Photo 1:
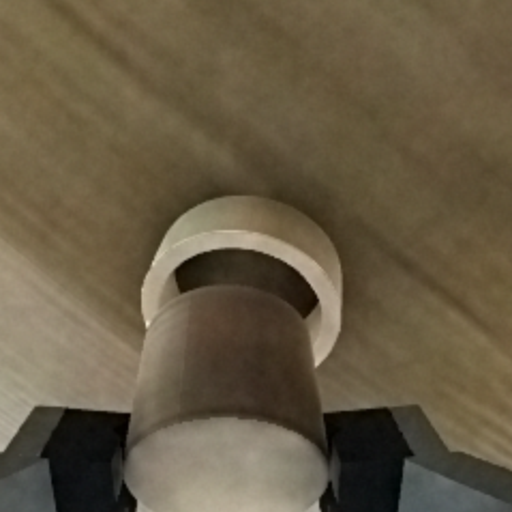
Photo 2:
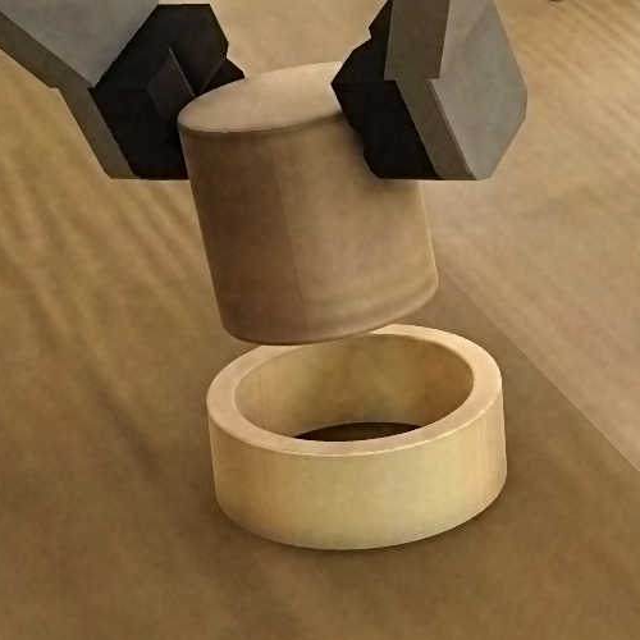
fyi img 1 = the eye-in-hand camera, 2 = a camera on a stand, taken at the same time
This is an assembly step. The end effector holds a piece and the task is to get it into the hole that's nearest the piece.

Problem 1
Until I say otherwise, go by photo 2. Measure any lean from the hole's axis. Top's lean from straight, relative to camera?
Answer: 5° away from the camera.
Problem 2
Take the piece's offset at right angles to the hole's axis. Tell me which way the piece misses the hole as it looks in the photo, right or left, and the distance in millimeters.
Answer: Left, 2.2 millimeters
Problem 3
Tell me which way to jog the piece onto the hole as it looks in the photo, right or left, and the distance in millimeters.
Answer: Right, 2.2 millimeters
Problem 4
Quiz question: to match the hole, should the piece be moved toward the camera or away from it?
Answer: Away from it
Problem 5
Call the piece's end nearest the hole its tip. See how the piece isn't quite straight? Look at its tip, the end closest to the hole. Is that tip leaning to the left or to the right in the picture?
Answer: Right
